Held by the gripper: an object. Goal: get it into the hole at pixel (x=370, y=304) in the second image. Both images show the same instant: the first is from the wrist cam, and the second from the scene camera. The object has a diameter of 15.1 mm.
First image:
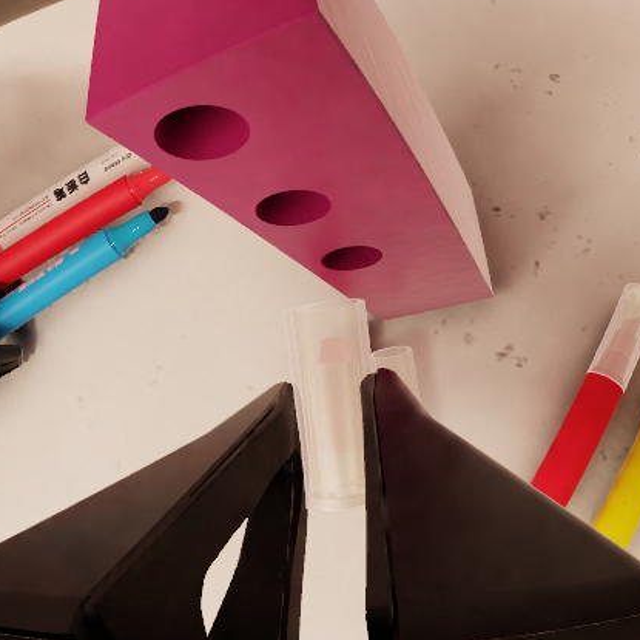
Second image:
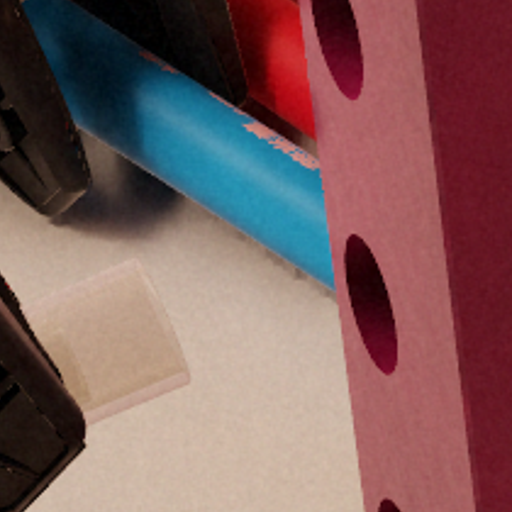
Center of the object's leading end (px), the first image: (323,305)
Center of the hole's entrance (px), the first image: (293,208)
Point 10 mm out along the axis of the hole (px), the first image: (297,250)
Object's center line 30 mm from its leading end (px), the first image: (342,469)
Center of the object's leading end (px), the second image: (163,319)
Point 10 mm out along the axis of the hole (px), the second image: (288,326)
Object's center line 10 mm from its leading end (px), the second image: (79,356)
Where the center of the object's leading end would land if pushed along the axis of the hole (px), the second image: (387,260)
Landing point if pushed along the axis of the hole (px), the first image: (309,180)

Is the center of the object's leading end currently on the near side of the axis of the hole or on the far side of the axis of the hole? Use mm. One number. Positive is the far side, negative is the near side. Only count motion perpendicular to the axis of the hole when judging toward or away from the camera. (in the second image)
-11

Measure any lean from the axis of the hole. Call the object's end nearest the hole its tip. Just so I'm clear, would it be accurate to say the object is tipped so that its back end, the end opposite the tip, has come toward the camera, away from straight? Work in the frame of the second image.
No

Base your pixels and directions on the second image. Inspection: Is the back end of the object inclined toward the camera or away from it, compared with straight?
The back end is inclined 8° away from the camera.

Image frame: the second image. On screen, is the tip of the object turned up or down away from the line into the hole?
up

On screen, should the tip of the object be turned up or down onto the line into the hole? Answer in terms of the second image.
down

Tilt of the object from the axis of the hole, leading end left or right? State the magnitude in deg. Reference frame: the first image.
Left, 1 degree

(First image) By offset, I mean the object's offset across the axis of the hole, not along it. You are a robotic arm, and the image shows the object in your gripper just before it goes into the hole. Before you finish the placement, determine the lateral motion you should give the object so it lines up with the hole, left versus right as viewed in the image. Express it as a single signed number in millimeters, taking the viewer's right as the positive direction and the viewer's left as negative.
-4 mm

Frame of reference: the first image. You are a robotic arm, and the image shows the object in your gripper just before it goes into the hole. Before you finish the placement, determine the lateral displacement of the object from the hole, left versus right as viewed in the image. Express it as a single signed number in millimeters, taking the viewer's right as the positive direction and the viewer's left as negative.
+4 mm
